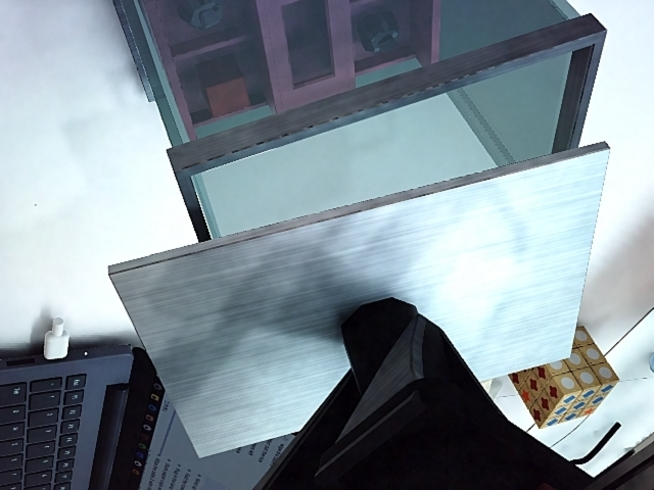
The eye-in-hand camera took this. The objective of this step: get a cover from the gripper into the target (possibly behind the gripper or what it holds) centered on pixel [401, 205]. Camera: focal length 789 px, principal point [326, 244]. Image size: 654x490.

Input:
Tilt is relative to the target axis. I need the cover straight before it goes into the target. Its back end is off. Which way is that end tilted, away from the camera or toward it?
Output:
Toward the camera.

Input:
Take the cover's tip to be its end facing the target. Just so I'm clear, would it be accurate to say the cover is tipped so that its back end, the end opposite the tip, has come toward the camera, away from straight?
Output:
Yes

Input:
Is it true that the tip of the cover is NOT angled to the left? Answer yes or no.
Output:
yes

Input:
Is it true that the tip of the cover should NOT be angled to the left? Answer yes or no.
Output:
no

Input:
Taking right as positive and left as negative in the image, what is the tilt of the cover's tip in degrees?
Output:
5°

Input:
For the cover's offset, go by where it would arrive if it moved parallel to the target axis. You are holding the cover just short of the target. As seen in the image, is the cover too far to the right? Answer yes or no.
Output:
No

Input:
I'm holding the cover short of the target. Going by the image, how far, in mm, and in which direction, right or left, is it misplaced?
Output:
19.7 mm, left
